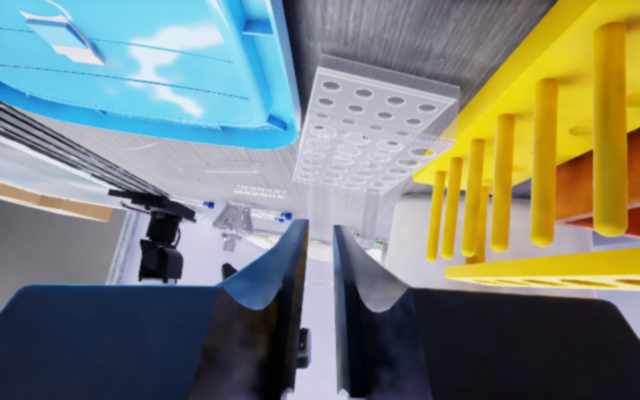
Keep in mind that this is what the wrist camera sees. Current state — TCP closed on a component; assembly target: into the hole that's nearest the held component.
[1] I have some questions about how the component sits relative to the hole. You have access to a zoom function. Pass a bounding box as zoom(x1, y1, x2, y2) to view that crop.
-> zoom(250, 80, 380, 210)
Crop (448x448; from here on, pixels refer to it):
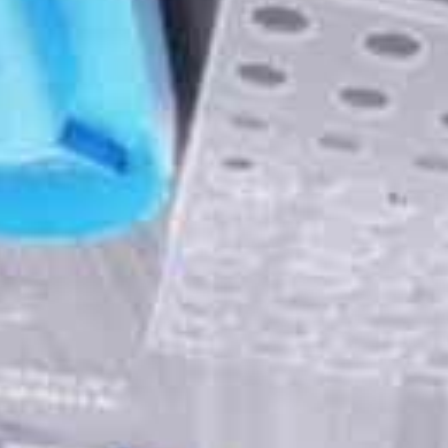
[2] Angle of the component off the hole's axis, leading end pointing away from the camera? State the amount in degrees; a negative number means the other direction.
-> 16
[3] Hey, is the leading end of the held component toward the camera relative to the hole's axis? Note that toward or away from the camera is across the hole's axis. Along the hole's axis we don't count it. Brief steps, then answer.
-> Leading end at [250, 182], hole at [251, 179]
Gap along the axis ≈ 3.0 mm
Pushed straight in, it lands at [253, 163]
Its miss has a component of 16.3 px toward the camera
Scale that way ≈ 2.71 px/mm
Offset = 16.3 / 2.71 = 6.0 mm
=> Yes
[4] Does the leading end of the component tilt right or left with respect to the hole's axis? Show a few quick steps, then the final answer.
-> Leading end at [250, 182]
30 mm back along its center line: [246, 354]
If it were straight, that would be at [216, 373]
The difference has a component of 25.7 px right
At about 7.09 px/mm, that's 25.7 / 7.09 = 3.6 mm
Its rear end leans asin(3.6 / 30) = 7° that way, so its leading end points left
=> Left
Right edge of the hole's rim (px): [295, 187]
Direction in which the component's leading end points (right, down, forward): [0.02, -0.88, 0.47]
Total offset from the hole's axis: 6.0 mm
